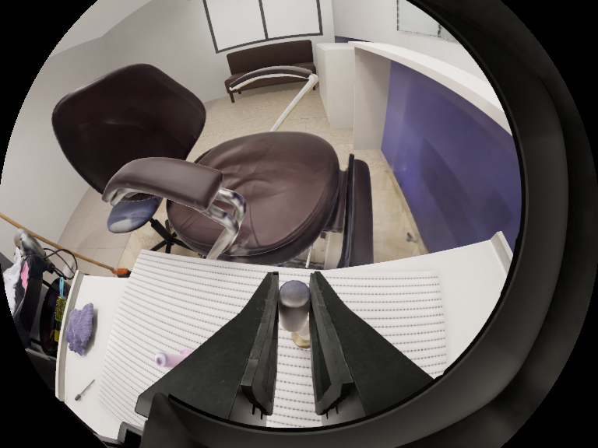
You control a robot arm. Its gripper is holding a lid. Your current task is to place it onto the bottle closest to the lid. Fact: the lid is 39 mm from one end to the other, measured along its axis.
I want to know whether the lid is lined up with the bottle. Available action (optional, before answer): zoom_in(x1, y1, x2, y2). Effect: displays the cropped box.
zoom_in(240, 260, 340, 360)
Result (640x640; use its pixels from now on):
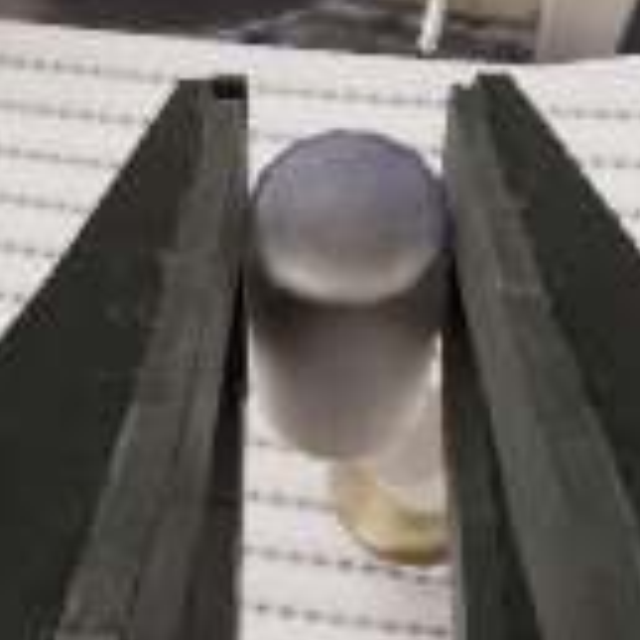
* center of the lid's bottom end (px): [341, 386]
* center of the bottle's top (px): [405, 432]
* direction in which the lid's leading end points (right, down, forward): [-0.03, 0.70, 0.71]
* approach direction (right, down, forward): [0.11, 0.60, 0.79]
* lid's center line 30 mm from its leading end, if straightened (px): [284, 309]
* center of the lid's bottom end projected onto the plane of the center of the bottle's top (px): [373, 427]

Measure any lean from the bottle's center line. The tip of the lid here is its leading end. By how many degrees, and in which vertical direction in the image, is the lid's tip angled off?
7° down

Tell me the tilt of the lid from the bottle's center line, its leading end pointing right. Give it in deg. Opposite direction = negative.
-8

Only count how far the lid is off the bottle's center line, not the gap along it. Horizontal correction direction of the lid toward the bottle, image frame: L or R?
R

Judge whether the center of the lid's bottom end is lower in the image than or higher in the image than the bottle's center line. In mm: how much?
higher, 0.7 mm
